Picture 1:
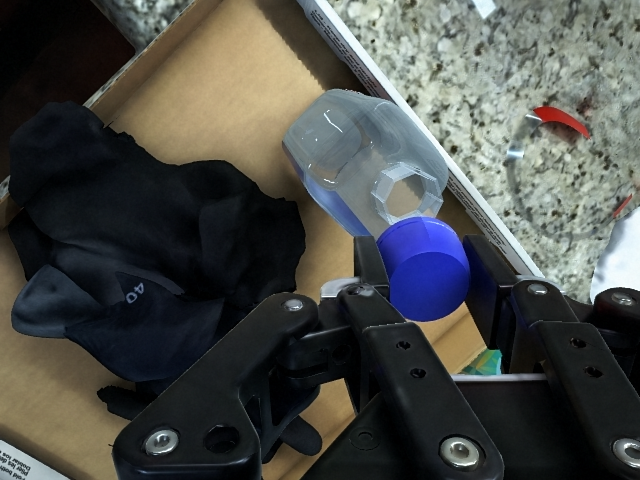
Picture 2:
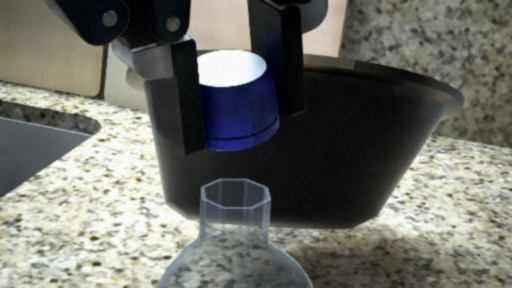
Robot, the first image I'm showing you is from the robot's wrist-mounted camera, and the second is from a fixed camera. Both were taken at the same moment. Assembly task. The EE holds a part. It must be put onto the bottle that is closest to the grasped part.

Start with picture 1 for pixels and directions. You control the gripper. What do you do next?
Swing the part's back end 9° right and 5° up in the image, pivoting on its leading end. Shift the part 9.5 mm right and 11.9 mm up in the image. Then push it straight on.

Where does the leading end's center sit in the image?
(415, 257)

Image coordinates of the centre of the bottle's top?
(413, 201)

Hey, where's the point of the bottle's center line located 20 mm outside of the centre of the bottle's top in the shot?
(432, 214)

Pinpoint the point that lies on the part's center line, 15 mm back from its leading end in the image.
(424, 277)

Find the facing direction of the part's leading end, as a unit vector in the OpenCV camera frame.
[-0.01, -0.41, 0.91]

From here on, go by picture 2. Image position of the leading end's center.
(230, 126)

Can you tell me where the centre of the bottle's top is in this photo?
(235, 193)

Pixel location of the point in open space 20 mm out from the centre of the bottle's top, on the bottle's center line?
(237, 140)

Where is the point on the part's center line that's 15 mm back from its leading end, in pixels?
(228, 85)

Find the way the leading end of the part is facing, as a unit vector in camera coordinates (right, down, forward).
[0.04, 0.85, 0.53]

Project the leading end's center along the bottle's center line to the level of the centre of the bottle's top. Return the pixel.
(227, 212)

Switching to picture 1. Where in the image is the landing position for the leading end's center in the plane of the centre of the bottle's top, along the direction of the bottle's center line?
(389, 230)
